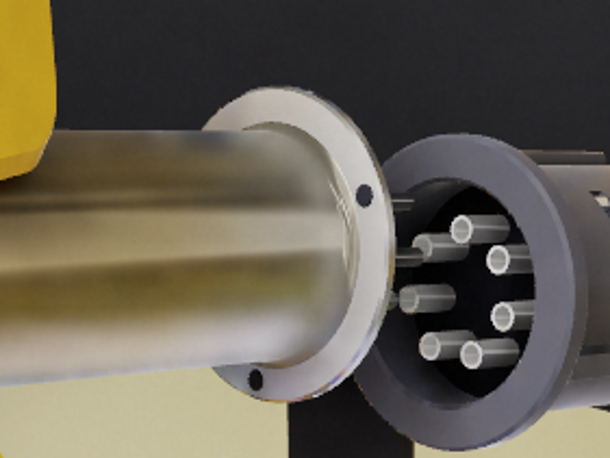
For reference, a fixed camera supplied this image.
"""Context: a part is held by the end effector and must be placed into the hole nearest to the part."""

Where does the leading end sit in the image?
x=373, y=241
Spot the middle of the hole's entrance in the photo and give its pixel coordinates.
x=444, y=294
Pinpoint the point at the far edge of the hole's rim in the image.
x=363, y=297
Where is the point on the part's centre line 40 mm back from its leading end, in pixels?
x=44, y=256
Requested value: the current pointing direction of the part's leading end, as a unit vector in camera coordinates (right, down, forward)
[0.77, -0.11, 0.63]
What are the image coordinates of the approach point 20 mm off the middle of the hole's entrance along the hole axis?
x=292, y=304
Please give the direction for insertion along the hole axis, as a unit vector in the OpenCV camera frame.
[0.78, -0.10, 0.62]
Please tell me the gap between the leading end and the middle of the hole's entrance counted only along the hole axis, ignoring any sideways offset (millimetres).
2.9 mm
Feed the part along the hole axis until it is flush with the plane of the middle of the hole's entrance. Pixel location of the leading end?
x=394, y=240
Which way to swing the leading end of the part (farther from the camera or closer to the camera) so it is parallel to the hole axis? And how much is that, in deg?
closer, 1°
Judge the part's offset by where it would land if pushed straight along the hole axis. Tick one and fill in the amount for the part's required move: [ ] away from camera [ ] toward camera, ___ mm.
Toward camera, 6.2 mm
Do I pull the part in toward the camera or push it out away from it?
Pull it in toward the camera, 6.2 mm.
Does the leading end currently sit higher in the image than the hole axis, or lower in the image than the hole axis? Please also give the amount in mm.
higher, 5.3 mm
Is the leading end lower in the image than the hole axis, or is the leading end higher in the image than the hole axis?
higher
